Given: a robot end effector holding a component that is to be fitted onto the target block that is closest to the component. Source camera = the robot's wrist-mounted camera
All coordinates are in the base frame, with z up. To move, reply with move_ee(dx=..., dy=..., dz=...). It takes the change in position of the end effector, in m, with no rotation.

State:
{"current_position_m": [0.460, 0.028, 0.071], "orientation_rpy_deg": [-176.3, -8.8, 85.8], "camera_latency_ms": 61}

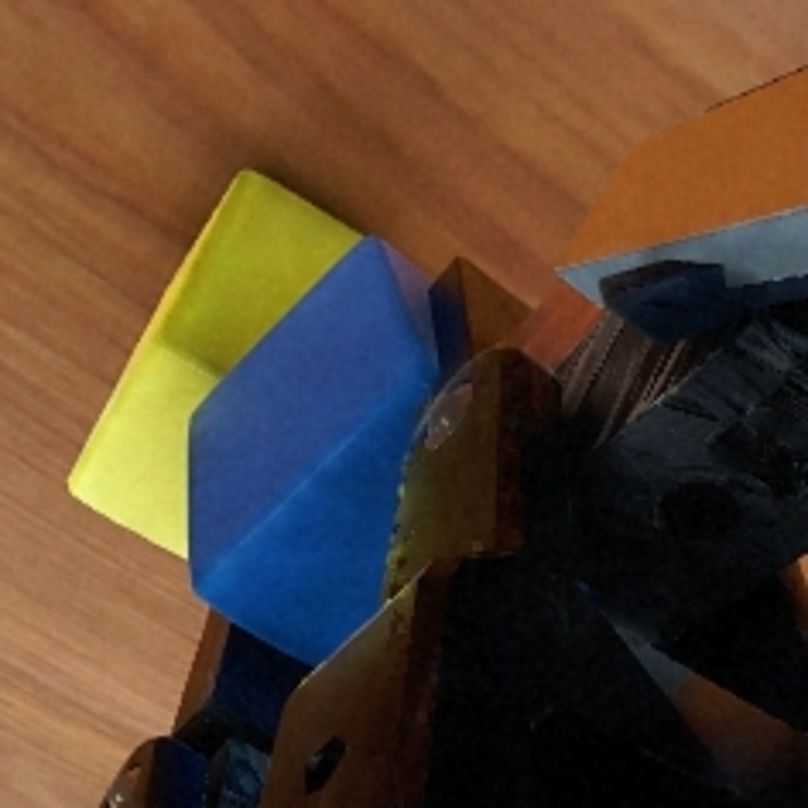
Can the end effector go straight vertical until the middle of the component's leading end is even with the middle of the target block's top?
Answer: move_ee(dx=0.000, dy=0.000, dz=-0.004)
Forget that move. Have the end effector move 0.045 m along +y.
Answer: move_ee(dx=0.000, dy=0.045, dz=0.000)
